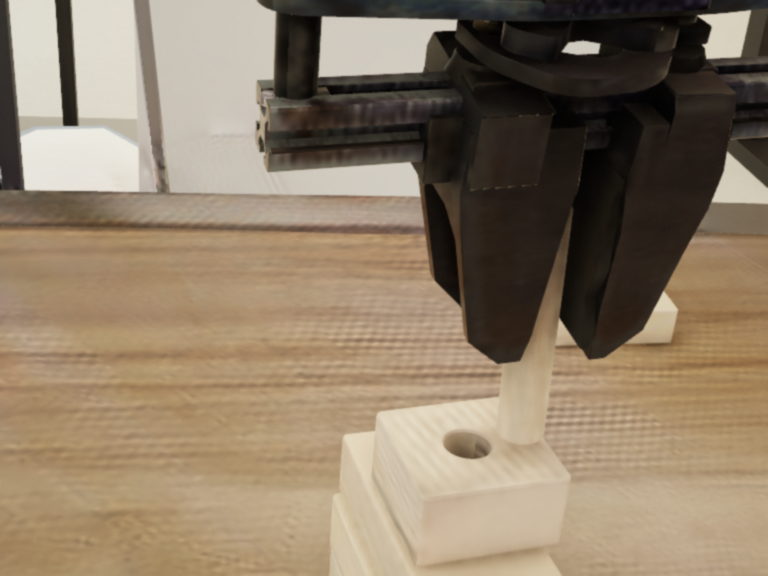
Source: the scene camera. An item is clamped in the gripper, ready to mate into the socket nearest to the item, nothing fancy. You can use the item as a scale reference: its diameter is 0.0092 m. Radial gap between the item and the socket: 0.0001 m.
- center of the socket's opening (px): (467, 442)
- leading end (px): (519, 431)
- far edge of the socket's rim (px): (470, 428)
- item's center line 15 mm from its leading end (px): (527, 365)
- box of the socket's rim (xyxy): [443, 428, 492, 457]
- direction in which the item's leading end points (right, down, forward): [-0.04, 0.89, 0.46]
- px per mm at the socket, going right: 5.1
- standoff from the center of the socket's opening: 4 mm
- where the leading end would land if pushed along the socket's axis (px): (516, 450)
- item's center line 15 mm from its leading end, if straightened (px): (529, 365)
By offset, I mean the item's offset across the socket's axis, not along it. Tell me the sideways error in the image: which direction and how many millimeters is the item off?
Right, 10 mm
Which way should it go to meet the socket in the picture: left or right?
Left
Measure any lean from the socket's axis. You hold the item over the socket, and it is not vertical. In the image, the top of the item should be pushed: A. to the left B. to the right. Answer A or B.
B
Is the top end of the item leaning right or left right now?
Left
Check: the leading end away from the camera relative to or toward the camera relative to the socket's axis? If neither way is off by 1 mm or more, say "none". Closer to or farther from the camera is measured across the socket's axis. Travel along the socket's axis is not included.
none
